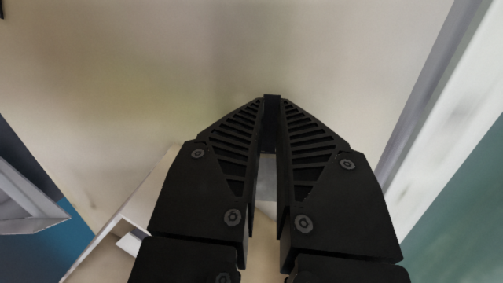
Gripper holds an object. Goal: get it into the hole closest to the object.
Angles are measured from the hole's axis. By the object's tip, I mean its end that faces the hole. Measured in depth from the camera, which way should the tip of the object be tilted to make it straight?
Away from the camera
